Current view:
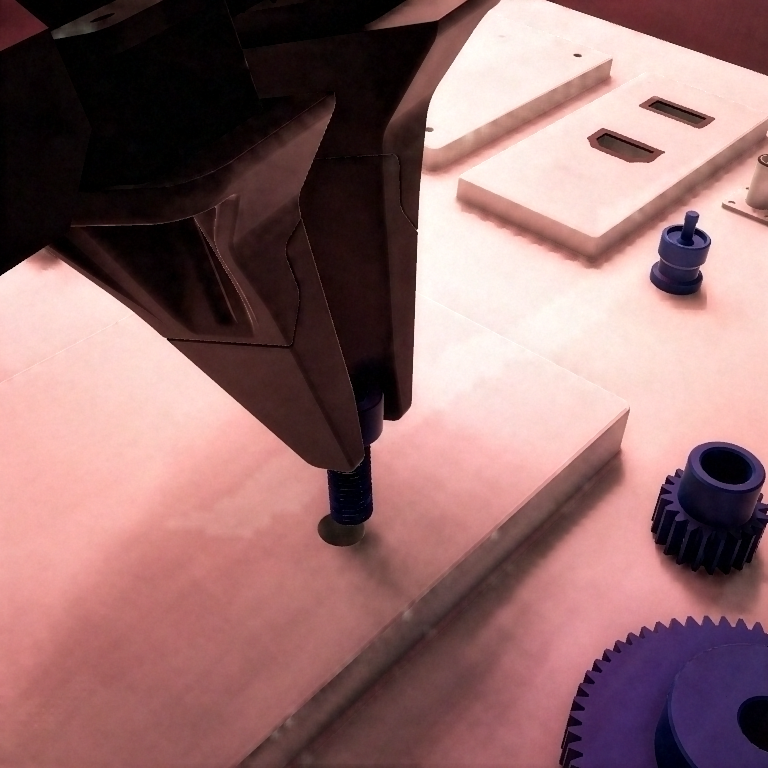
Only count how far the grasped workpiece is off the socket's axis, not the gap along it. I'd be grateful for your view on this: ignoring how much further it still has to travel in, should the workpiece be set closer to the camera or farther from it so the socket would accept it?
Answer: closer
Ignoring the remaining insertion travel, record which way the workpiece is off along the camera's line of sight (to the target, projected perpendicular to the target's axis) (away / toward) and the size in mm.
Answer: Away, 1.6 mm
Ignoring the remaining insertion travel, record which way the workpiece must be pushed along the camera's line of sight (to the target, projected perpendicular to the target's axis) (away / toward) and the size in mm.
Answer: Toward, 1.6 mm
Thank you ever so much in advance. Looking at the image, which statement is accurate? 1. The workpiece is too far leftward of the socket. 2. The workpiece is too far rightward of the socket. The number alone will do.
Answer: 2
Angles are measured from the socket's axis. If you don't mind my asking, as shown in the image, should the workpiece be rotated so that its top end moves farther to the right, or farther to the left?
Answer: Its top end should move 4° farther to the right.
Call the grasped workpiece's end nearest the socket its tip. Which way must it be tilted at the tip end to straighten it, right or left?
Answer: left
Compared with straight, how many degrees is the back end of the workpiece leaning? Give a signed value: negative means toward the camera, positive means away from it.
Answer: +3°
